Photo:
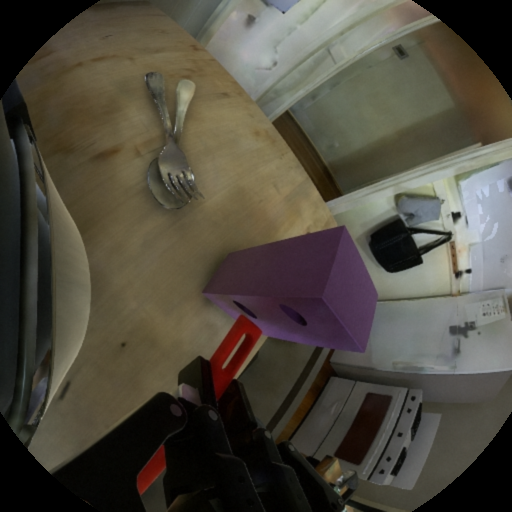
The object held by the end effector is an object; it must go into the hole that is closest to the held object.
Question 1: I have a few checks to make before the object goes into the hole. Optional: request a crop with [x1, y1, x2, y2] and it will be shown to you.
[200, 290, 350, 440]
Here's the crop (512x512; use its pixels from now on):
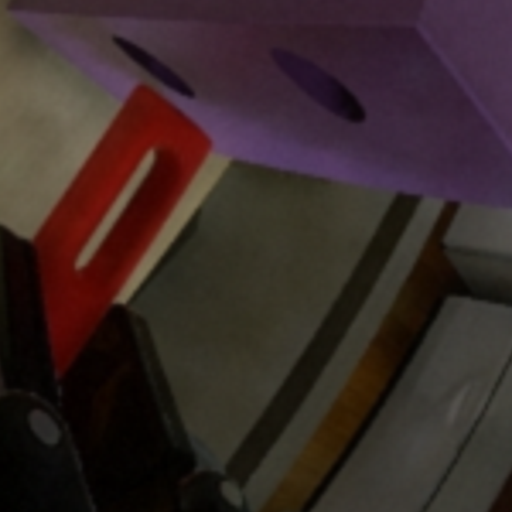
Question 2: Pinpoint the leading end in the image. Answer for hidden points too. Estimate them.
[181, 111]
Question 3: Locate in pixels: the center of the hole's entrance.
[156, 68]
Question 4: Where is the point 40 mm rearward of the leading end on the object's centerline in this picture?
[62, 287]
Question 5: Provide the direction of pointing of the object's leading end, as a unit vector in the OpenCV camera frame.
[0.52, -0.70, 0.49]
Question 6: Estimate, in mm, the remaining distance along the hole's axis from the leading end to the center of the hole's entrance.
6.6 mm
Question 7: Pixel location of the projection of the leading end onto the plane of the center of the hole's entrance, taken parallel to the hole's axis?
[197, 82]
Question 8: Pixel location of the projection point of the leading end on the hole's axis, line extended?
[140, 96]
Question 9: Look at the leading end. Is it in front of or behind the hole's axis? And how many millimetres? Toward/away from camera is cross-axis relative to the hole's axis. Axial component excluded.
Unclear from this view: somewhere between 12.0 mm in front and 1.0 mm in front. I'd look again from closer, or from another side.
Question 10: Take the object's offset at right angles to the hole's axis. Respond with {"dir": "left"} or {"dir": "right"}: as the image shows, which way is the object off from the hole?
{"dir": "right"}
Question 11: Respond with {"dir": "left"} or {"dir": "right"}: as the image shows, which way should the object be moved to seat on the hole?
{"dir": "left"}
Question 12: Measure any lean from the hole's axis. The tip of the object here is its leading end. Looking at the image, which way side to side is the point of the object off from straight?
Right
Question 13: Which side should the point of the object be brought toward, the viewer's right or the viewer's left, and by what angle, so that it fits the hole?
The viewer's left, 4°
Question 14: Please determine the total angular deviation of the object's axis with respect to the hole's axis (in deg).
4°
